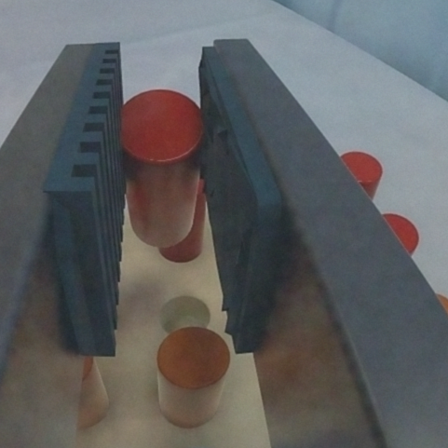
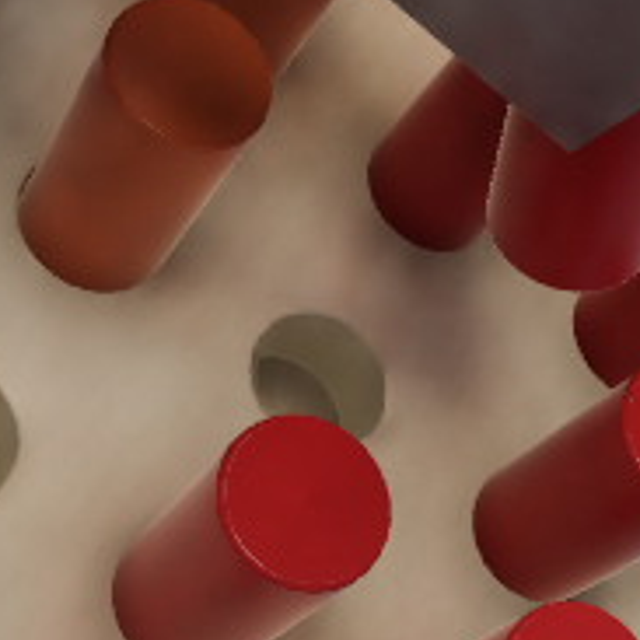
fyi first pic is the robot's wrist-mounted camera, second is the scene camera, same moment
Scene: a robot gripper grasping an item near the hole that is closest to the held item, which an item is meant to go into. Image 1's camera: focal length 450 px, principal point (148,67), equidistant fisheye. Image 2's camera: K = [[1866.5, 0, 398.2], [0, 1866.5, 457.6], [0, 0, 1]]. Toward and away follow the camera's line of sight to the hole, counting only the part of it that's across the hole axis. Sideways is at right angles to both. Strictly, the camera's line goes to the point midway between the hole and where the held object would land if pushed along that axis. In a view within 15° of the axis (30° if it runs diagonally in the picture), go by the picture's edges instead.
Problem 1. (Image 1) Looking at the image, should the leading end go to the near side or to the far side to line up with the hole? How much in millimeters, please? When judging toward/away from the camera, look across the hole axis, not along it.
6 mm to the near side
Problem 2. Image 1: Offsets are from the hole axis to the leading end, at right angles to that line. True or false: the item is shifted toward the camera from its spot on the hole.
False
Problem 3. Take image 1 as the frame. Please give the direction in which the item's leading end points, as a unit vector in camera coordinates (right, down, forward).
[0.03, 0.66, 0.75]
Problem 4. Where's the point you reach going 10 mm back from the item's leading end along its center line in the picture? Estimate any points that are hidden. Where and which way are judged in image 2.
(594,146)
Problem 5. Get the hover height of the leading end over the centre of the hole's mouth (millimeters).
34
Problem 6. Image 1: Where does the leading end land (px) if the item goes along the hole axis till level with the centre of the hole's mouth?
(163,297)
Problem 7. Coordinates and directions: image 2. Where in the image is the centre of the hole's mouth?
(320,379)
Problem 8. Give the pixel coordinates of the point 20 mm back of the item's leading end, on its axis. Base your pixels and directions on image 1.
(161,181)
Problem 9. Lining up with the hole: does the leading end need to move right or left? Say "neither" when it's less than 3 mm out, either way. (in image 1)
right
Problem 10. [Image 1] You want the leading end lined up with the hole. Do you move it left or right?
right
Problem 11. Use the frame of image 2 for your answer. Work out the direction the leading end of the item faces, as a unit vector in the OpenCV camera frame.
[-0.10, 0.50, 0.86]
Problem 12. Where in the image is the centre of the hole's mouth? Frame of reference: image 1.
(184,315)
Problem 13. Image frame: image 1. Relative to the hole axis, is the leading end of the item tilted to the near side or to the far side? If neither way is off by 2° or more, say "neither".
far side
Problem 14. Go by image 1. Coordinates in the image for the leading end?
(161,219)
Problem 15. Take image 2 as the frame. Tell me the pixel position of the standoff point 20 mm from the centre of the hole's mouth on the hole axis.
(406,295)
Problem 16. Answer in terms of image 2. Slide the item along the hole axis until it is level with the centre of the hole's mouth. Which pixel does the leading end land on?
(401,375)
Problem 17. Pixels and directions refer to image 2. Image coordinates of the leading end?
(571,224)
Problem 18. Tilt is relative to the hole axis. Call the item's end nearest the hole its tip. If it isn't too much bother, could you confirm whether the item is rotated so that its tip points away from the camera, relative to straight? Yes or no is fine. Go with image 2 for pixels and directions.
Yes
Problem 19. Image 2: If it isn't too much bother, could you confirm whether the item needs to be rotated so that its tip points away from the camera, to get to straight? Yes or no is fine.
No
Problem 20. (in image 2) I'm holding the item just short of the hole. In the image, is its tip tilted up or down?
Down
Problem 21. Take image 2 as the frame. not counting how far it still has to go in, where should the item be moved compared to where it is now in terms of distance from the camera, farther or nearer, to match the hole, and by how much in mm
nearer, 7 mm
